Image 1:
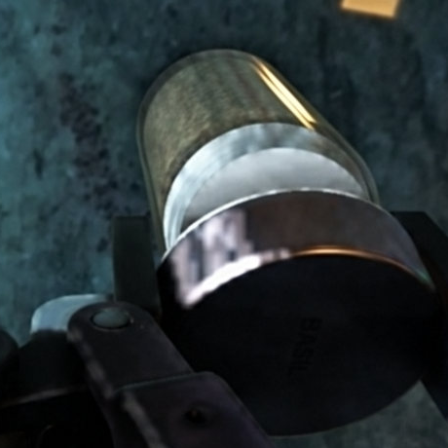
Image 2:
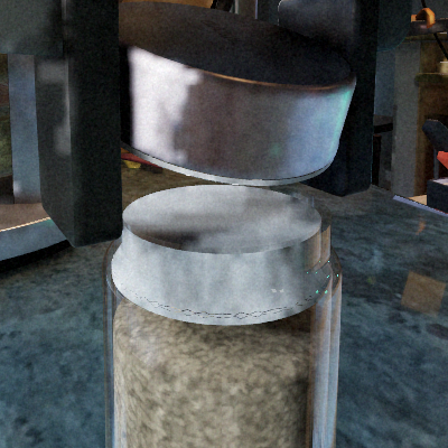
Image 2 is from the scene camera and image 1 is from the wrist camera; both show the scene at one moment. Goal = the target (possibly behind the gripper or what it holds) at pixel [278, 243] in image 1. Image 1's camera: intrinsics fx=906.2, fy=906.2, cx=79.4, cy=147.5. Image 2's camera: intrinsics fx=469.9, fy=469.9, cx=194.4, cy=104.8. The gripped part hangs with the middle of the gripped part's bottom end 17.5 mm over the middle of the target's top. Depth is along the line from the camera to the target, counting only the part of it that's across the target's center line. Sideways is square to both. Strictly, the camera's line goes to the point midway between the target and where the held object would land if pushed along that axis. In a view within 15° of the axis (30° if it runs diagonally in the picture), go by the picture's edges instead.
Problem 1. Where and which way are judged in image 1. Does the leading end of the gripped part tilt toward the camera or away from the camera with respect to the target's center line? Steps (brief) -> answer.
If it were straight, the gripped part would be seen about 28° from end-on
It's seen about 48° from end-on
Its rear end leans 48 - 28 = 20° away from the camera, so its leading end points toward the camera
Final answer: Toward
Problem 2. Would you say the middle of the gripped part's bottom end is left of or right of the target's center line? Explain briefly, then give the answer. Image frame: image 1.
Leading end at (281, 289), target at (278, 243)
Gap along the axis ≈ 17.5 mm
Pushed straight on, it lands at (262, 248)
Its miss has a component of 15.4 px left
Scale that way ≈ 5.43 px/mm
Offset = 15.4 / 5.43 = 2.8 mm
Final answer: Left
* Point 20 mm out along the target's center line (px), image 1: (301, 291)
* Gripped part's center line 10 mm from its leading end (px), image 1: (294, 334)
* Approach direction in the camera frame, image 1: [0.02, -0.29, 0.96]
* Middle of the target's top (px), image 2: (220, 206)
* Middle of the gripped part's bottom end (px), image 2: (209, 115)
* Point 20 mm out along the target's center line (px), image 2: (220, 99)
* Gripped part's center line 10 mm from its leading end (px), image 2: (222, 62)
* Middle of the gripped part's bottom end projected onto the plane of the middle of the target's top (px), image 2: (210, 210)
